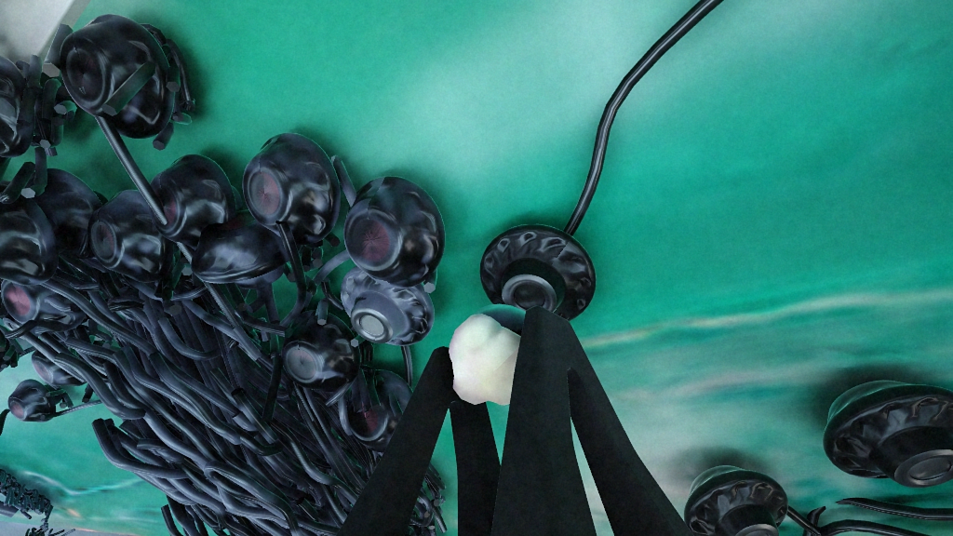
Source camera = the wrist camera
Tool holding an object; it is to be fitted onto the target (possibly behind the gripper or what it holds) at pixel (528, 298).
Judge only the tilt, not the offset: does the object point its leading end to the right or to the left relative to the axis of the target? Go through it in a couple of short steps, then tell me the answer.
Leading end at (508, 341)
10 mm back along its center line: (495, 365)
If it were straight, that would be at (499, 366)
The difference has a component of 4.2 px to the left
At about 3.88 px/mm, that's 4.2 / 3.88 = 1.1 mm
Its back end leans asin(1.1 / 10) = 6° that way, so its leading end points to the right
Answer: Right
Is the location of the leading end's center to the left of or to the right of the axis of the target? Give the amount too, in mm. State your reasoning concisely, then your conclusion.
Leading end at (508, 341), target at (528, 298)
Gap along the axis ≈ 22.9 mm
Pushed straight on, it lands at (525, 295)
Its miss has a component of 4.1 px to the left
Scale that way ≈ 3.11 px/mm
Offset = 4.1 / 3.11 = 1.3 mm
Answer: 1.3 mm left
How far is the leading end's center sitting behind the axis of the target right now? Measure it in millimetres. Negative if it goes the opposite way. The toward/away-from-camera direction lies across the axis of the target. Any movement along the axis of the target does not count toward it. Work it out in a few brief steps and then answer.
Leading end at (508, 341), target at (528, 298)
Gap along the axis ≈ 22.9 mm
Pushed straight on, it lands at (525, 295)
Its miss has a component of 2.2 px toward the viewer
Scale that way ≈ 2.47 px/mm
Offset = 2.2 / 2.47 = 0.9 mm
Answer: -0.9
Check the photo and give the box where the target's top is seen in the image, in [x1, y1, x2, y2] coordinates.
[501, 274, 557, 321]
